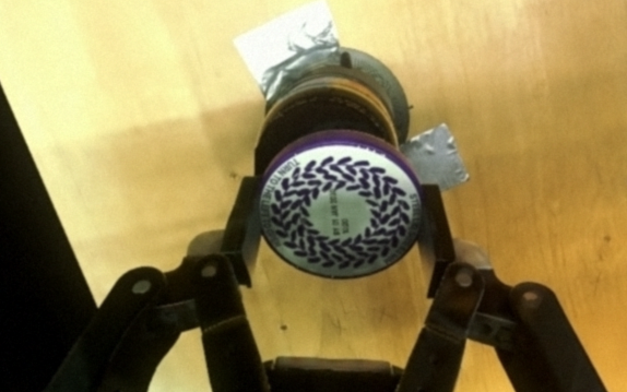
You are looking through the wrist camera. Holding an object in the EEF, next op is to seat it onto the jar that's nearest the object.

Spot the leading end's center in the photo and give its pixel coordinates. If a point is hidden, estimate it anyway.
[340, 202]
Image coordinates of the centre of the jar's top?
[322, 173]
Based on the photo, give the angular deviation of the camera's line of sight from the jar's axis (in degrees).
18
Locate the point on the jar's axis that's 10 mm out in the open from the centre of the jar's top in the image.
[320, 180]
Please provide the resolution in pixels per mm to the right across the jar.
2.4
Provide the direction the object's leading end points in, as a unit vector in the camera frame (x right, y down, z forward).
[0.02, -0.45, 0.89]
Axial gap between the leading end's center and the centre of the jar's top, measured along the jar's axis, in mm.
7.7 mm
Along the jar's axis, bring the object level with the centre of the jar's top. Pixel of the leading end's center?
[341, 195]
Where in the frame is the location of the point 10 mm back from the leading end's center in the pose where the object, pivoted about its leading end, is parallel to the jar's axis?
[339, 211]
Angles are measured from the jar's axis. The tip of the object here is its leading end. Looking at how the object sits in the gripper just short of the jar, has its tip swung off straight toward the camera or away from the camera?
Its tip has swung 13° toward the camera.
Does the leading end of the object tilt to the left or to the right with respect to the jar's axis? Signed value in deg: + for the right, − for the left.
-2
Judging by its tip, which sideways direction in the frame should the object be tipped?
Right
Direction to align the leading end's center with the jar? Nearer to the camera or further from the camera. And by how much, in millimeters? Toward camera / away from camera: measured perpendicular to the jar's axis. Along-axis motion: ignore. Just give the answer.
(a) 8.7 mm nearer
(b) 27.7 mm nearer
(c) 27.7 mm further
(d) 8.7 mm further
a
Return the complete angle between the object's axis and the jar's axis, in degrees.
13
